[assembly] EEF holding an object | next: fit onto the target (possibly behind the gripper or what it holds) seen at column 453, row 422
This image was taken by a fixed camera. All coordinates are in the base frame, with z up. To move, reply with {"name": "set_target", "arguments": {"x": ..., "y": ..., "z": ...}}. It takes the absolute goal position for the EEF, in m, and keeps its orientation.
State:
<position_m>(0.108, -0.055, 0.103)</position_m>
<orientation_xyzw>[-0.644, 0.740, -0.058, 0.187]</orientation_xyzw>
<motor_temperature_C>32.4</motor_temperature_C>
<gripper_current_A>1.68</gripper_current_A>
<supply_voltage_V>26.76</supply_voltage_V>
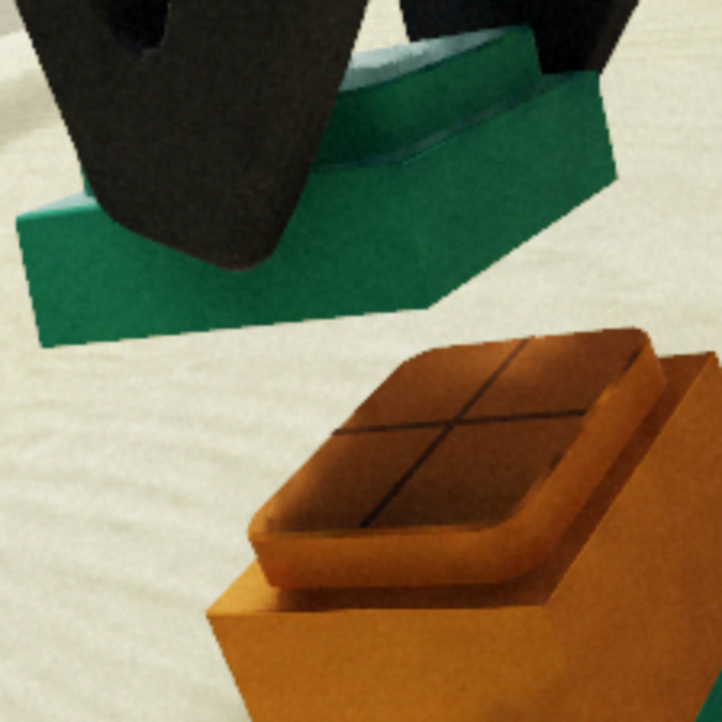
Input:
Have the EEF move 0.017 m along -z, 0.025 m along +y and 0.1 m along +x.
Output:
{"name": "set_target", "arguments": {"x": 0.208, "y": -0.030, "z": 0.086}}
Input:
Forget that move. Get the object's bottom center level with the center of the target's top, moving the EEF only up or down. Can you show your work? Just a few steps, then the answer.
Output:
Now at (0.108, -0.055, 0.103)
Move by (0.000, 0.000, -0.017)
x: 0.108 + 0.000 = 0.108
y: -0.055 + 0.000 = -0.055
z: 0.103 - 0.017 = 0.086
=> {"name": "set_target", "arguments": {"x": 0.108, "y": -0.055, "z": 0.086}}
